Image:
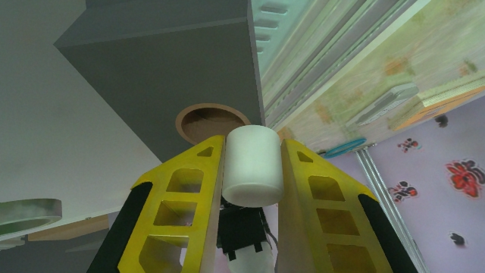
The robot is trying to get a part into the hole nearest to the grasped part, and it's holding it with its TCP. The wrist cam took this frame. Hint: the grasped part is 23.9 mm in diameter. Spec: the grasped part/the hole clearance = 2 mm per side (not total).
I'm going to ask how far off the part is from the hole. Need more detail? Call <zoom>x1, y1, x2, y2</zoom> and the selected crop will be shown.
<zoom>130, 40, 340, 250</zoom>
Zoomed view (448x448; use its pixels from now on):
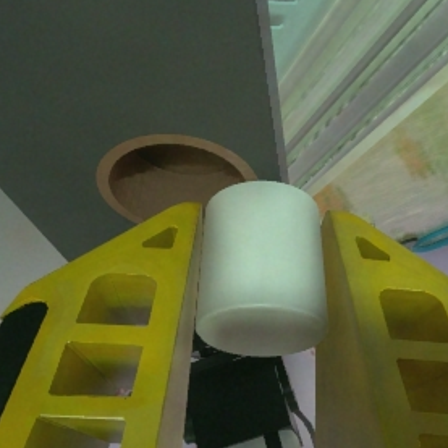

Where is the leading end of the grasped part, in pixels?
[261, 216]

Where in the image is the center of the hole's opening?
[179, 191]

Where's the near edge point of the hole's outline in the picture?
[176, 143]

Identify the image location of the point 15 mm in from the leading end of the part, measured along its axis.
[261, 280]

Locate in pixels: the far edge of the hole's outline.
[181, 228]

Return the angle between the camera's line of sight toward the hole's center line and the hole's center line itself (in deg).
53 degrees

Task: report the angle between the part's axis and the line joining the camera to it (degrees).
55 degrees

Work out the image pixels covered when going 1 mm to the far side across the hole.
3.0

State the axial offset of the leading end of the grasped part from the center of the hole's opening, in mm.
0.7 mm

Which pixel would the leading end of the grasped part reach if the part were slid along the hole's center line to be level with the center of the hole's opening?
[261, 214]

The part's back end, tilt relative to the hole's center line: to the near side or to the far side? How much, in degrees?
near side, 1 degree

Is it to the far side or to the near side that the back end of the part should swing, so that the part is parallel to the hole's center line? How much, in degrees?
far side, 1 degree

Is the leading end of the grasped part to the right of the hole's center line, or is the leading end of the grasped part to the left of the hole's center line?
right

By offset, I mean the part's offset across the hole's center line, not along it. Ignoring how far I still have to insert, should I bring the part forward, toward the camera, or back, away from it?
I should bring it forward.
